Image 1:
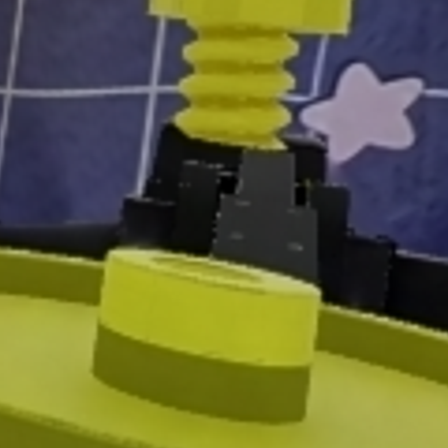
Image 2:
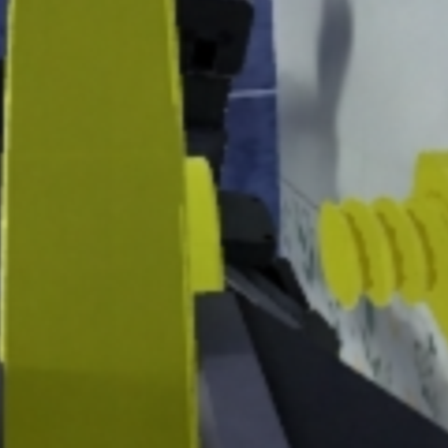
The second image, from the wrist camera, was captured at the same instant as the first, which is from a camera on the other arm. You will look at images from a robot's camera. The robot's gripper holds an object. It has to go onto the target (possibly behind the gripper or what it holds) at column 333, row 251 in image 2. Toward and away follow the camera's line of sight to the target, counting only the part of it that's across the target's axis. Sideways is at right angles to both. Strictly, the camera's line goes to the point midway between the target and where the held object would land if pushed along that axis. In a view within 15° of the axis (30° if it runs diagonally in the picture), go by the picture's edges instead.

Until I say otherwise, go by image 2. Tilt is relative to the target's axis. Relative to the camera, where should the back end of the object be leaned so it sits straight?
Toward the camera
